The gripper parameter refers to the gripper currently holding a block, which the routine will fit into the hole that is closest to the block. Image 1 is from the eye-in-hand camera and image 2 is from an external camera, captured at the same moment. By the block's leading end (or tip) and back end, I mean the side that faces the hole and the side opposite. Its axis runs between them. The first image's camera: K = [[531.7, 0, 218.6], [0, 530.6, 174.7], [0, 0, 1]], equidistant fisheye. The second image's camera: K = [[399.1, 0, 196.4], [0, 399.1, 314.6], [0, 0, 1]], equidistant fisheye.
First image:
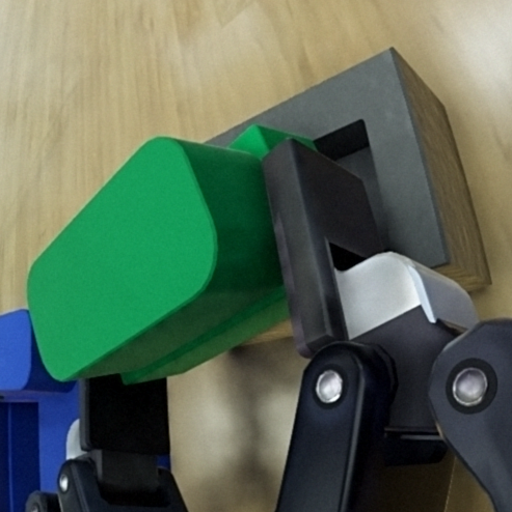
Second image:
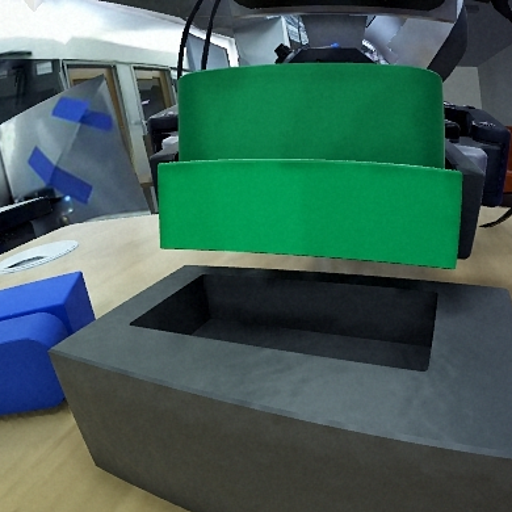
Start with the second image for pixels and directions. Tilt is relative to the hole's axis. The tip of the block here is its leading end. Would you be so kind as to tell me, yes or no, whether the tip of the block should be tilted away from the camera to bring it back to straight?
Yes
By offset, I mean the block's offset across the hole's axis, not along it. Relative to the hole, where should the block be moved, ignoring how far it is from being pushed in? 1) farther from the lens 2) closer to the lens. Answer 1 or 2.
2
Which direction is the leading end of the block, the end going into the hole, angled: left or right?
left
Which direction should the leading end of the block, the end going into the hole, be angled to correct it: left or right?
right
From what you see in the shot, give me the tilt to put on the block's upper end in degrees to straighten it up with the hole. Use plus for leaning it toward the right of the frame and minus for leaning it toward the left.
-7°
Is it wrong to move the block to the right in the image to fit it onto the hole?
Yes
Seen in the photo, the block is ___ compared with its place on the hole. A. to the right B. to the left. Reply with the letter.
A
